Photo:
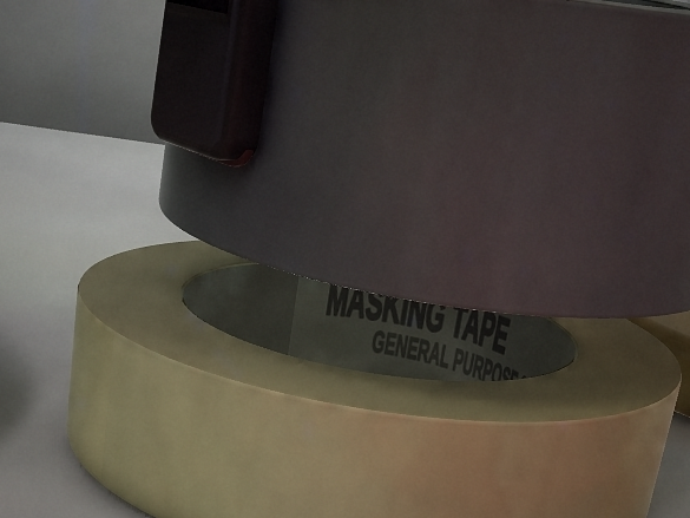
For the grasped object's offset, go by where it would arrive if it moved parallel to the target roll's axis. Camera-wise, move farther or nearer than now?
Farther
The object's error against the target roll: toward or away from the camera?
Toward
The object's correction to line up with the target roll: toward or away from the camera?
Away
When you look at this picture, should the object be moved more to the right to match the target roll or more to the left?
left
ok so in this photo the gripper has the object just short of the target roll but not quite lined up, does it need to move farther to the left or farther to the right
farther to the left
